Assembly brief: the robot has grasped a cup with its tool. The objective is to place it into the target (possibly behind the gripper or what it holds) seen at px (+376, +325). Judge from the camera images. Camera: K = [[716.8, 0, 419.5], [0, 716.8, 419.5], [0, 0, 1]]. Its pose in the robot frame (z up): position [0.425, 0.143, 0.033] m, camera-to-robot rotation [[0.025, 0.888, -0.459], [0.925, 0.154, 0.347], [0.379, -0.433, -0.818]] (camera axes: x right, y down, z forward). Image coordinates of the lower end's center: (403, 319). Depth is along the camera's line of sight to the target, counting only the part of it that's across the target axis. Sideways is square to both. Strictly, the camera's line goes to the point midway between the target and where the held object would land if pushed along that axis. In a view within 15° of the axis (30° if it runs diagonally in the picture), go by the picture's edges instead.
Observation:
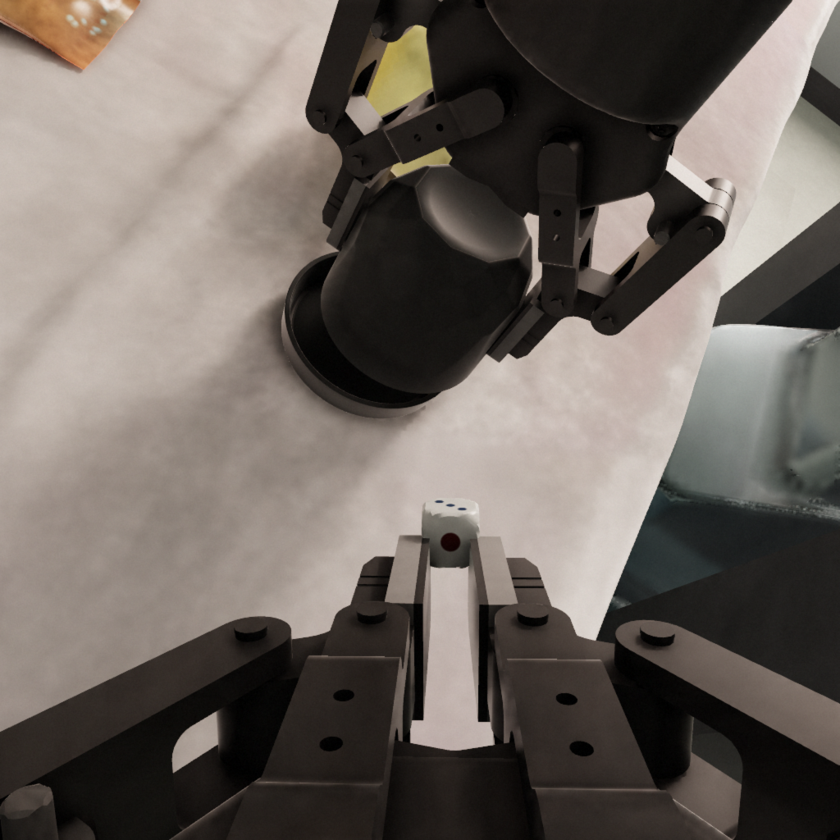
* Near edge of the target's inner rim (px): (336, 387)
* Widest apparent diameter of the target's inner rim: 177 px
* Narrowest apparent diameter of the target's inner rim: 137 px
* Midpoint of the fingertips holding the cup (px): (421, 292)
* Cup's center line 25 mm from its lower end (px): (426, 283)
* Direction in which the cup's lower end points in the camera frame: [-0.39, 0.47, 0.79]
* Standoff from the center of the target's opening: 10 mm
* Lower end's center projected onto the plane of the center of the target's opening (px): (395, 331)

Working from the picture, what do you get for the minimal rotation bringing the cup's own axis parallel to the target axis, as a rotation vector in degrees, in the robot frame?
[1, 2, 0]

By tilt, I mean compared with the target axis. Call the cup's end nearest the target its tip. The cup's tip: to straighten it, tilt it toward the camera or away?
Away, by 2.5°.

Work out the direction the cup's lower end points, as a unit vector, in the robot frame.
[0.04, -0.02, -1.00]

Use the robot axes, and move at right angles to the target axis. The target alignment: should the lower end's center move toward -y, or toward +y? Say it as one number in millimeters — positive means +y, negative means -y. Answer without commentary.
-9

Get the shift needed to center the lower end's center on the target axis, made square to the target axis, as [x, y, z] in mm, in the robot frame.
[-1.2, -9.0, 0.0]
